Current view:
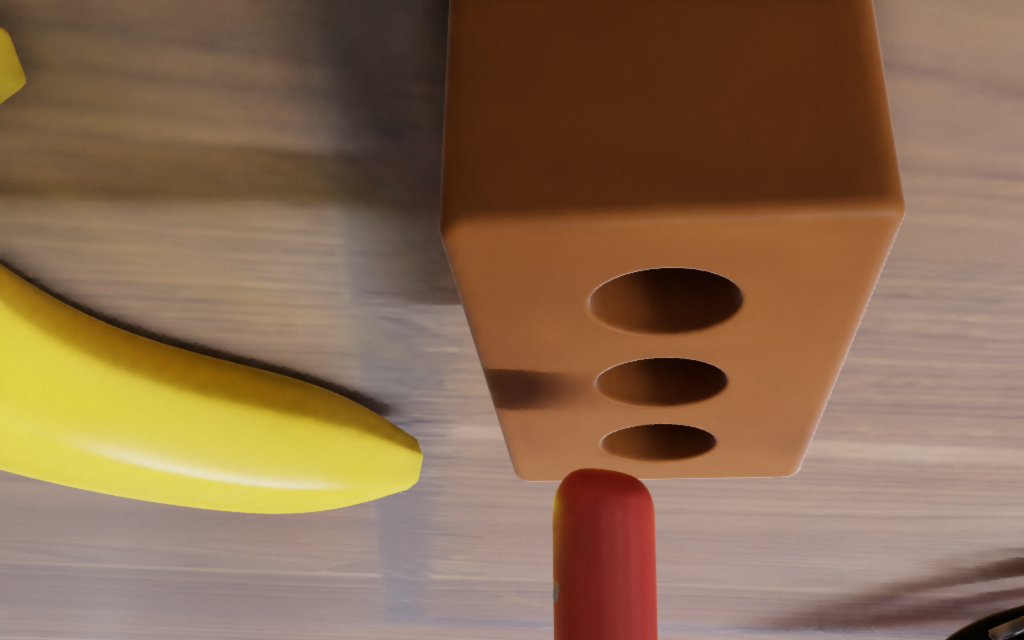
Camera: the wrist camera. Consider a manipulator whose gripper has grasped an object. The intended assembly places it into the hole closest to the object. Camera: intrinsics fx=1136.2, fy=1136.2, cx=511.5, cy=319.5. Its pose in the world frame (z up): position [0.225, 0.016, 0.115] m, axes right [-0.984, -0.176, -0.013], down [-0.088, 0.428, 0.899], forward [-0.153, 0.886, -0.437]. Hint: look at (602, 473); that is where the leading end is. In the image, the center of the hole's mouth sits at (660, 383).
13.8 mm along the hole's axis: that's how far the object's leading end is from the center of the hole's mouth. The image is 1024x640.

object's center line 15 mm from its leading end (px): (596, 572)
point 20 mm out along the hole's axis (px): (666, 510)
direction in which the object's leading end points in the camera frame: [0.10, -0.89, 0.44]
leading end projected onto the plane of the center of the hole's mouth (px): (600, 388)

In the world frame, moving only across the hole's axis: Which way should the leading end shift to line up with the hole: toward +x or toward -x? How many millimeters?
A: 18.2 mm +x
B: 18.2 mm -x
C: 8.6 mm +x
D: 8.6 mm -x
D

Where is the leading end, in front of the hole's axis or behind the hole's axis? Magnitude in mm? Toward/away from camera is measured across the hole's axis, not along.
behind, 1.1 mm

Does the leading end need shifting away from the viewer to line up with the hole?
no

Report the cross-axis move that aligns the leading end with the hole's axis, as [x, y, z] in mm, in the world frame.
[-8.6, -3.7, 0.0]

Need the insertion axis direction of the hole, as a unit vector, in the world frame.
[0.00, 0.00, -1.00]

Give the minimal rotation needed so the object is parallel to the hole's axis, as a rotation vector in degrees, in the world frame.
[0, -5, 0]

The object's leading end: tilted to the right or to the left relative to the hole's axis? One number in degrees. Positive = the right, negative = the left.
+5

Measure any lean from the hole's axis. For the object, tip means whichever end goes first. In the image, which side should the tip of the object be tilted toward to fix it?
Left
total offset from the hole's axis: 9.3 mm
